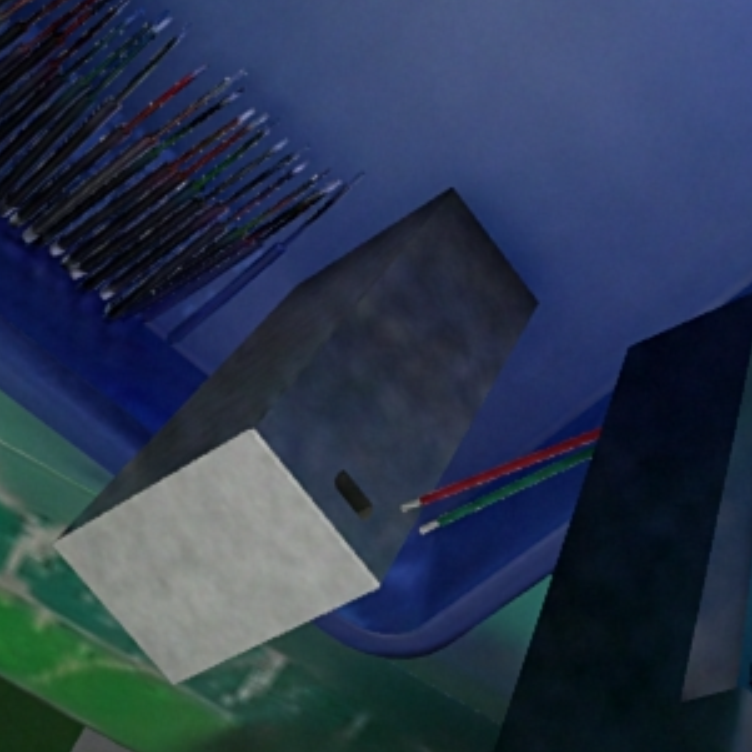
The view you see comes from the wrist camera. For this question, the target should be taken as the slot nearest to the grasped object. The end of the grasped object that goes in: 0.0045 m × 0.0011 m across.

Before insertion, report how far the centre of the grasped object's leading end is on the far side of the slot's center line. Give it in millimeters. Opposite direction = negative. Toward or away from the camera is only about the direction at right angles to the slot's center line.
-2.1
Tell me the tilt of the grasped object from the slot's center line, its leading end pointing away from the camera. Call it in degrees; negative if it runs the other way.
+4
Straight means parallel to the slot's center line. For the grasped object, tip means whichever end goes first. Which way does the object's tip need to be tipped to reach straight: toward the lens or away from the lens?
Toward the lens, by 4°.
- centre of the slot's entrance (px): (353, 495)
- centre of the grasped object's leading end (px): (411, 519)
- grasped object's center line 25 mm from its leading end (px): (572, 451)
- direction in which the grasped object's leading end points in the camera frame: [-0.75, 0.42, 0.50]
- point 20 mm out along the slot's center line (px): (474, 432)
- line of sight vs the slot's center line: 52°
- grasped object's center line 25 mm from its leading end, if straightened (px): (575, 437)
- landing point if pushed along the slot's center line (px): (364, 542)
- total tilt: 5°
